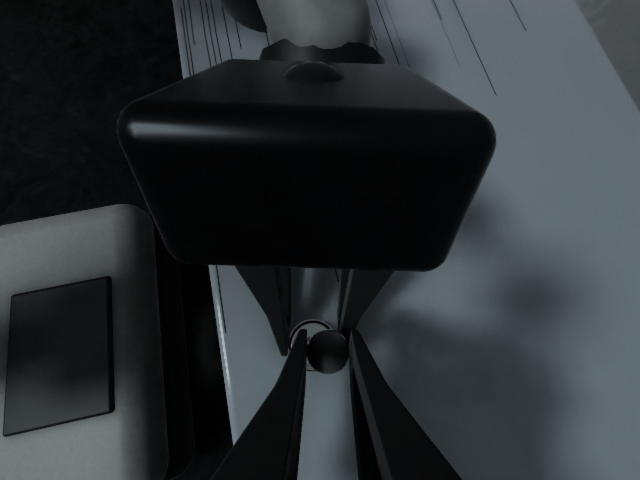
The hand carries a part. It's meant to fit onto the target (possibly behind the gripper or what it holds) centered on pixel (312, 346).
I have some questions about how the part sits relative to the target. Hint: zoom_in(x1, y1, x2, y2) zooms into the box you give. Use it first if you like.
zoom_in(270, 300, 380, 410)
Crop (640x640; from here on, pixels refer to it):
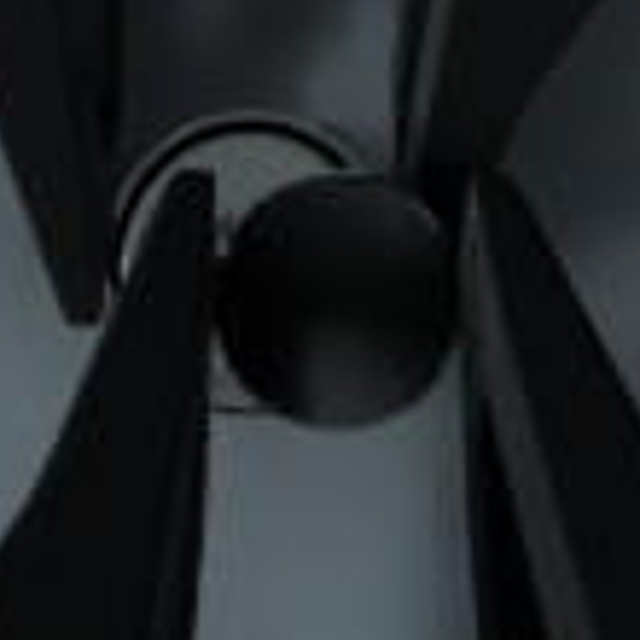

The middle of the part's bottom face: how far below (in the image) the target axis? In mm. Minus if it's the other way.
-2.2

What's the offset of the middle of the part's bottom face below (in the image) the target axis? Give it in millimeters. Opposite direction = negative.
-2.2

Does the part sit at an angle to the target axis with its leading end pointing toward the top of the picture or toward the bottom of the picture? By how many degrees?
Can't tell exactly from this view: probably between 21° up and 18° down. I'd look again from closer, or from another side.

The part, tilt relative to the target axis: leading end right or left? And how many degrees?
Hard to tell from this view: somewhere between 27° left and 15° right. I'd look again from closer, or from another side.

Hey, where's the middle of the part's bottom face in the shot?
[336, 291]

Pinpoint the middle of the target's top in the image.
[248, 271]

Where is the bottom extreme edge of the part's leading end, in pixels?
[336, 419]

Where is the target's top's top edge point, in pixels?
[249, 136]

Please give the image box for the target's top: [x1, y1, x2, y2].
[120, 137, 376, 410]

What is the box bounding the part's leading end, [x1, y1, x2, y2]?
[213, 165, 458, 419]

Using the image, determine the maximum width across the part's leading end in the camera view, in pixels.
254

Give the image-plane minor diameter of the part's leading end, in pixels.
244

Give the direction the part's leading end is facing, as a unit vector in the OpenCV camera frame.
[-0.01, 0.11, 0.99]

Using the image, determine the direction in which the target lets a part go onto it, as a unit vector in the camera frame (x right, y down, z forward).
[-0.01, 0.24, 0.97]

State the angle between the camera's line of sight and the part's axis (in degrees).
16

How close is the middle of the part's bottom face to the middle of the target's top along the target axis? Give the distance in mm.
Can't tell exactly when looking along the axis: probably 14 to 32 mm. A side view would settle it.

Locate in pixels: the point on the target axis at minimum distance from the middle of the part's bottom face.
[243, 320]

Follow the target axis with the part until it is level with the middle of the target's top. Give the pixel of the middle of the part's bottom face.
[325, 247]

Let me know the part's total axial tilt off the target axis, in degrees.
8
